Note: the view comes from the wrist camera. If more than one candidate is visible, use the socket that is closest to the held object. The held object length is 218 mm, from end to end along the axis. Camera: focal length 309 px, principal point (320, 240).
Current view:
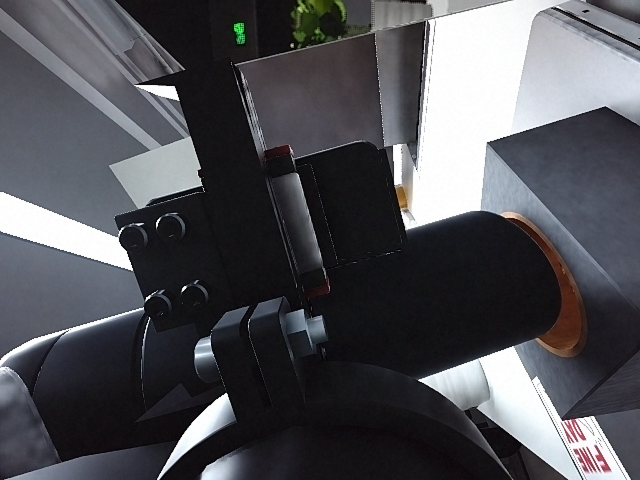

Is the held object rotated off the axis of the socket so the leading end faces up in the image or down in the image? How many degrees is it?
up, 4.9°

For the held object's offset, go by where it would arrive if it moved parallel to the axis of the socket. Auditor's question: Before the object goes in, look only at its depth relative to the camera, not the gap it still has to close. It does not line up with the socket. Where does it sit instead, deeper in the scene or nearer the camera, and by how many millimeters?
Nearer the camera, 5.5 mm

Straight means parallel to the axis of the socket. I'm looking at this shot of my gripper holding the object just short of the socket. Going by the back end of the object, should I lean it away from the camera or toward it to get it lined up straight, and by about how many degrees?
Away from the camera, 15.1°

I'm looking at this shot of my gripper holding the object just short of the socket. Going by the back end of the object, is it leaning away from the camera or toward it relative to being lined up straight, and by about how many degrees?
Toward the camera, 15.1°

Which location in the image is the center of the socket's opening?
(529, 281)

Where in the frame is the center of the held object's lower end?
(501, 270)

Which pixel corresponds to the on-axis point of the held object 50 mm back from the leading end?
(406, 302)

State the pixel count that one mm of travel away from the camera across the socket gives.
0.9

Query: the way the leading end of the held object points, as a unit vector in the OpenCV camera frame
[0.95, -0.28, 0.12]

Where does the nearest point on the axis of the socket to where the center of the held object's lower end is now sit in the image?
(503, 287)

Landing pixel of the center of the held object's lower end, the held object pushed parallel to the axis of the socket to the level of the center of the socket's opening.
(528, 264)

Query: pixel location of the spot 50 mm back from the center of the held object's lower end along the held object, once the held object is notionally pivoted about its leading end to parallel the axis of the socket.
(398, 295)

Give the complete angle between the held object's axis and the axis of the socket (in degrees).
15.9°

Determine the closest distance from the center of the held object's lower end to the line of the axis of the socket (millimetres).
9.6 mm
